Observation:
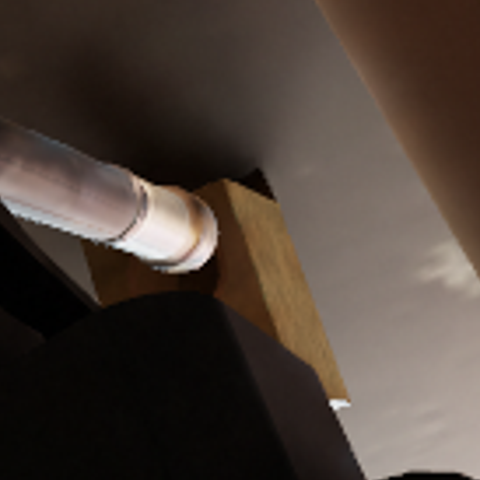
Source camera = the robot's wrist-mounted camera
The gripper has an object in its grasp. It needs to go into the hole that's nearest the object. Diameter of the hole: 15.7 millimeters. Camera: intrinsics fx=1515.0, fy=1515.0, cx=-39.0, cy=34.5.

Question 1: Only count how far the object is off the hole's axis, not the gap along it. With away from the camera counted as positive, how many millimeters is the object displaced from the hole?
-3.4 mm

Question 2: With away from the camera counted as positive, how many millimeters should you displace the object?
3.4 mm
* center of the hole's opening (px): (176,273)
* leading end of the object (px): (183,234)
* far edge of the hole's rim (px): (136,260)
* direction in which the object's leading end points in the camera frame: [0.50, 0.26, 0.83]
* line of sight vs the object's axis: 24°
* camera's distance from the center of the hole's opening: 26.9 cm
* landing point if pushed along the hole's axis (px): (205,242)
